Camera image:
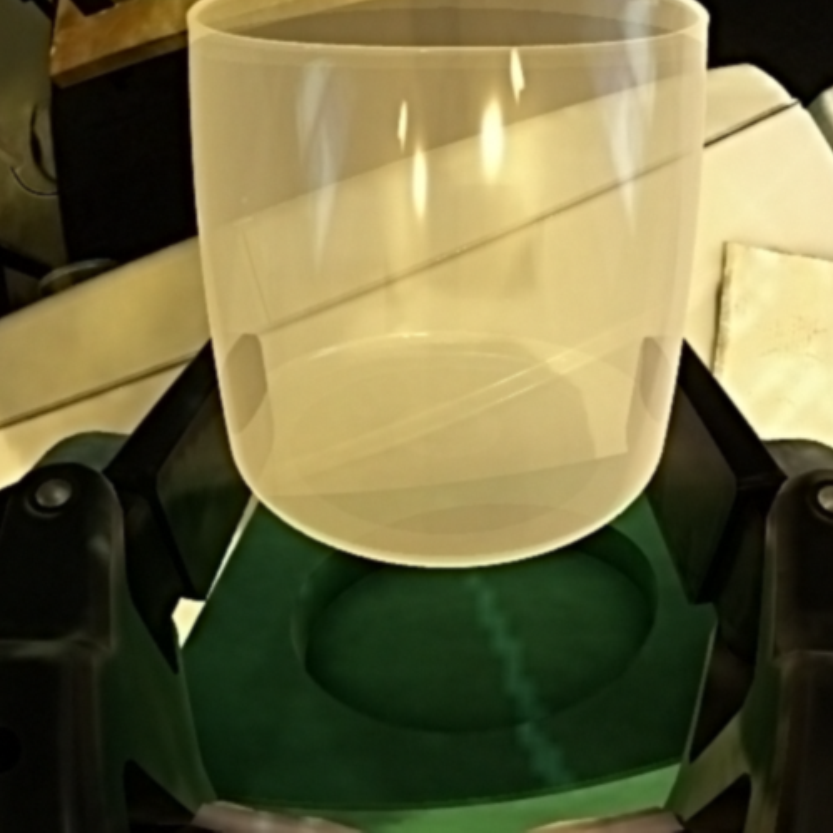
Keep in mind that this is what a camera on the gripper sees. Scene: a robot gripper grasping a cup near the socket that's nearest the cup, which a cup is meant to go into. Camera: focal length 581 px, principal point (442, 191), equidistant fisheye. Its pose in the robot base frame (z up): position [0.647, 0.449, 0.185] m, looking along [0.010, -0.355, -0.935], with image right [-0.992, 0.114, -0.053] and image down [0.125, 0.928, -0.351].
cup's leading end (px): (446, 432)
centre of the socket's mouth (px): (471, 593)
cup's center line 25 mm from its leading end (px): (447, 271)
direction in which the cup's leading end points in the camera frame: [0.00, 0.99, 0.14]
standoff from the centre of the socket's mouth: 39 mm
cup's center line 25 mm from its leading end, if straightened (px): (424, 267)
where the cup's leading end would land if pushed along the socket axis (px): (474, 622)
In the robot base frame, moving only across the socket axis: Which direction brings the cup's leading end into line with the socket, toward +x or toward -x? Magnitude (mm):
0 mm
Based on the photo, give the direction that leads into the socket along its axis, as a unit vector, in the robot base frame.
[0.00, 0.93, -0.36]
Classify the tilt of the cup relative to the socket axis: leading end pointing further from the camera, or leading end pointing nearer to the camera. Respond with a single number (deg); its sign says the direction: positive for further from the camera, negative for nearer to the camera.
8.3
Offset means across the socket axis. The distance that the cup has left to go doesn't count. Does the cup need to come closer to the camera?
No.
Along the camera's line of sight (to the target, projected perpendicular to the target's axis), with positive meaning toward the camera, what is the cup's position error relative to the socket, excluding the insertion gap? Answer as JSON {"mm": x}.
{"mm": 8}
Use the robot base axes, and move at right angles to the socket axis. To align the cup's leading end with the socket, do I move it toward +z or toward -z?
-z
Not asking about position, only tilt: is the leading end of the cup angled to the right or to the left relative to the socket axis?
left
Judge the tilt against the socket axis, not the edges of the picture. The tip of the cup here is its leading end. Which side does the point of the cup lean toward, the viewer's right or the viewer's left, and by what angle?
The viewer's left, 6.8°
